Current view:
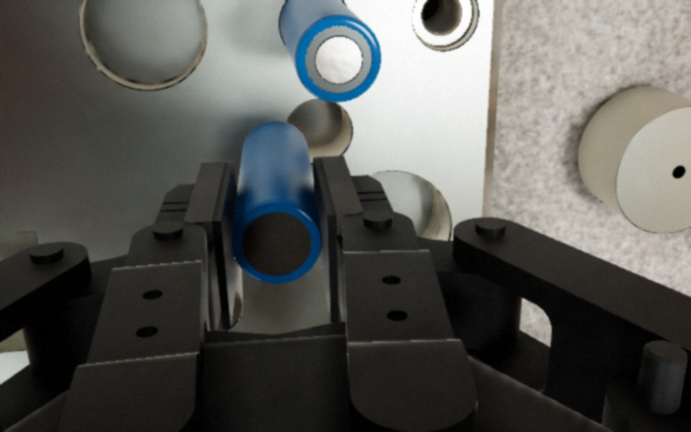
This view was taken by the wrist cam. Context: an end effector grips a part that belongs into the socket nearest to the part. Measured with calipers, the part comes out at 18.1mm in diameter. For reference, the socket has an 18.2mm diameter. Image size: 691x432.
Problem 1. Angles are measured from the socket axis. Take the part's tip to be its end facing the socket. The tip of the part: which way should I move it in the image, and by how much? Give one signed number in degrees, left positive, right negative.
3°
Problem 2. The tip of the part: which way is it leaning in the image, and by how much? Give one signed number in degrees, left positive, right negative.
-3°
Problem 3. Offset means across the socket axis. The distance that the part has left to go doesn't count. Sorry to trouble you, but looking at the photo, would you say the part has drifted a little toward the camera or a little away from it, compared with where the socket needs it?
away
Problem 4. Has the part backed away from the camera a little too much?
Yes
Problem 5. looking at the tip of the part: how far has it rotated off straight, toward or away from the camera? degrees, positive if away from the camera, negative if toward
+2°
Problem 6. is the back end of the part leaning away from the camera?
no
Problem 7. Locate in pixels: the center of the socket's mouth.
[319, 132]
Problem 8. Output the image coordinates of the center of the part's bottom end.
[275, 151]
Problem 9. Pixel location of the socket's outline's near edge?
[310, 101]
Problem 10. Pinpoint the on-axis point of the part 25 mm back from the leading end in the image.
[275, 180]
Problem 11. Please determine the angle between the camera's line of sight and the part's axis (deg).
17
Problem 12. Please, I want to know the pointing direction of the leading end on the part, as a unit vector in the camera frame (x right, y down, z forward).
[-0.09, -0.37, 0.92]
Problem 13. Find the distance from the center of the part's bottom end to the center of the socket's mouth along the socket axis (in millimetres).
2.0
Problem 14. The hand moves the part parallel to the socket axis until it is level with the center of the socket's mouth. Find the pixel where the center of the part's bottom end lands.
[275, 149]
